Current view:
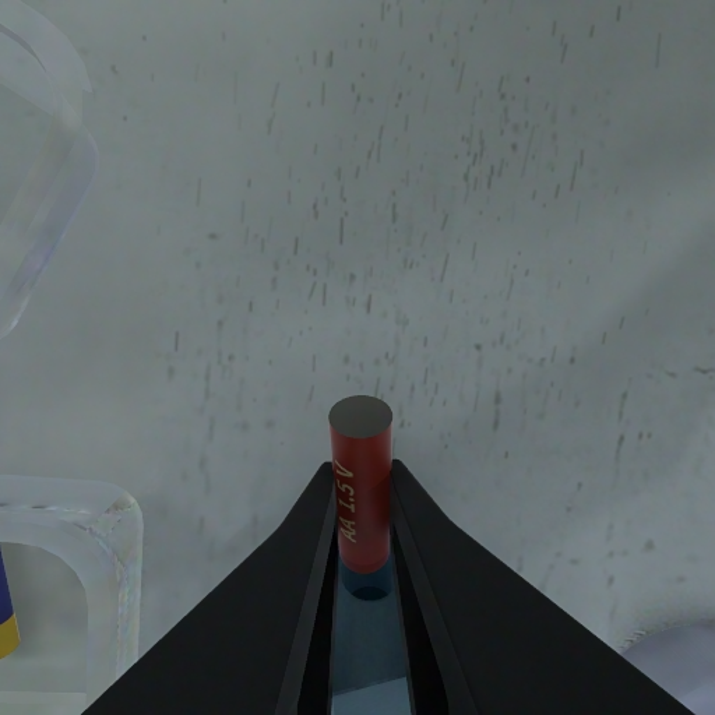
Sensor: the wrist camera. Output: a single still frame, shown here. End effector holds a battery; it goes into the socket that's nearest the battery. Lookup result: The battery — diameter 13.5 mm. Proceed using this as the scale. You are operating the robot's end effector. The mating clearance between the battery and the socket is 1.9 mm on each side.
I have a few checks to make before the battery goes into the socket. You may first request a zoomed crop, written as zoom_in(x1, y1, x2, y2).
zoom_in(270, 420, 520, 670)
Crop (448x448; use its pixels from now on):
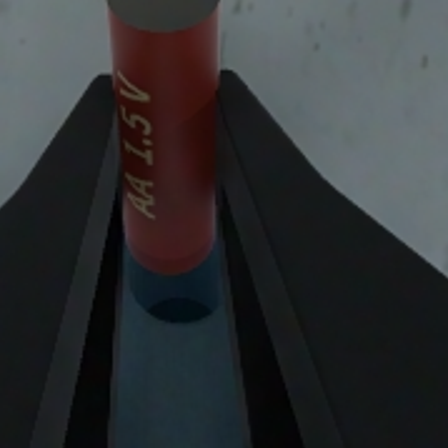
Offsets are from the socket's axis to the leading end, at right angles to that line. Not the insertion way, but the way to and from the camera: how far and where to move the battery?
4 mm farther from the camera
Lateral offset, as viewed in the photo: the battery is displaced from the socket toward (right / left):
Left
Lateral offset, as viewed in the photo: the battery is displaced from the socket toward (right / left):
Left
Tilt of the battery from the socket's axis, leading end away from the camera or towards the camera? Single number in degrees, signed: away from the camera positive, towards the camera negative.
-0.1
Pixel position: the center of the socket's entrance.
x=179, y=271
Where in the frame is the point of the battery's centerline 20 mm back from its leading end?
x=167, y=151
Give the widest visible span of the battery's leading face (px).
89
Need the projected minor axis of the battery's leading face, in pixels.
82
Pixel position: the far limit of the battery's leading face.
x=170, y=196
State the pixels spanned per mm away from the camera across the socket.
5.7
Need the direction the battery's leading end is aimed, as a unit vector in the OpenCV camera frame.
[0.03, 0.83, 0.56]
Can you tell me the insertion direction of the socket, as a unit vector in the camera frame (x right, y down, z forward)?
[0.02, 0.83, 0.56]
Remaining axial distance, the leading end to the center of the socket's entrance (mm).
16 mm
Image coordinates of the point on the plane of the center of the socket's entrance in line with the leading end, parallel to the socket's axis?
x=170, y=294
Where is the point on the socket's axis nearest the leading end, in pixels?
x=179, y=212
